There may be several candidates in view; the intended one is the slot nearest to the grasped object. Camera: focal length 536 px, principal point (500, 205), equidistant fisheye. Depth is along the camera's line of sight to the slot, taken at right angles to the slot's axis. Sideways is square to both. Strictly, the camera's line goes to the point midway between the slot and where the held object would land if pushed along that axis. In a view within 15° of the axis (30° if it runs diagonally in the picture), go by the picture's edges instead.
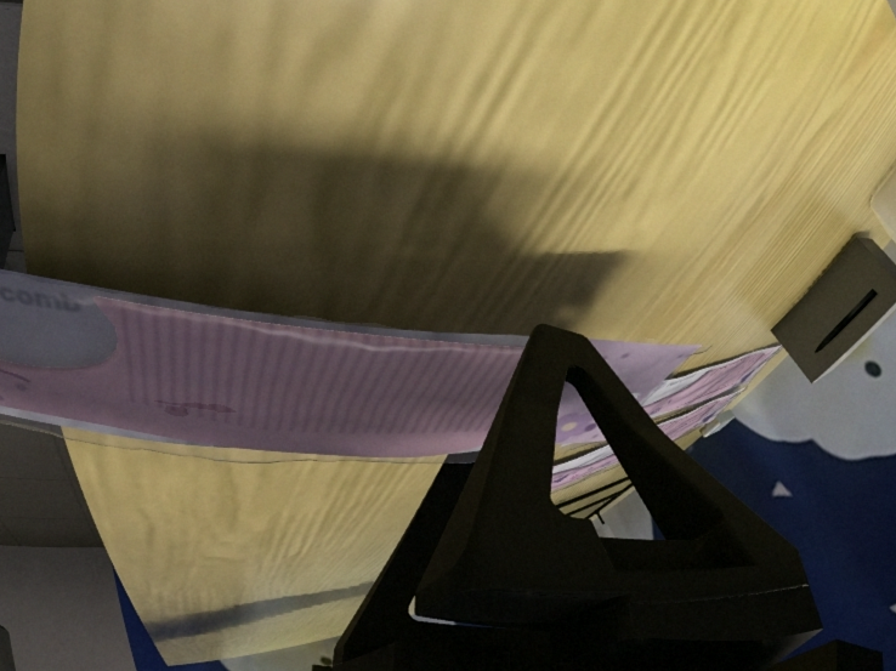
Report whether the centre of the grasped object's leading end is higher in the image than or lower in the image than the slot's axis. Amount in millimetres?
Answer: 0.3 mm lower
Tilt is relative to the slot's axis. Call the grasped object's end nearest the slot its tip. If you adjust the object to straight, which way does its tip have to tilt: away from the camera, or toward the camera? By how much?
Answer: Away from the camera, 6 degrees
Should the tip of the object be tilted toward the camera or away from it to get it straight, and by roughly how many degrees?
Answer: Away from the camera, 6°
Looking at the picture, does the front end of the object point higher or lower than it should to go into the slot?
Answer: lower
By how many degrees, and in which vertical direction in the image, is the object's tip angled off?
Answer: 8° down
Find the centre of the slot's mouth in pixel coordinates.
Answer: (844, 322)
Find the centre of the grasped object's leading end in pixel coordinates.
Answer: (653, 397)
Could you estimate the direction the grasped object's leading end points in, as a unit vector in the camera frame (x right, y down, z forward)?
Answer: [0.87, 0.15, 0.48]
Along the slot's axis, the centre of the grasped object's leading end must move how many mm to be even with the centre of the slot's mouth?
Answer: Hard to tell from this far: about 234 to 277 mm. A closer look would help.
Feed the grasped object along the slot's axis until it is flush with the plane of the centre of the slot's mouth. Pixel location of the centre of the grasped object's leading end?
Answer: (844, 322)
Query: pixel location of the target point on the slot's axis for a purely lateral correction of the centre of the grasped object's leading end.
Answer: (653, 397)
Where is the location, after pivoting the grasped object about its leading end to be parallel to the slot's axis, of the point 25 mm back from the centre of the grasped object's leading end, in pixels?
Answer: (607, 412)
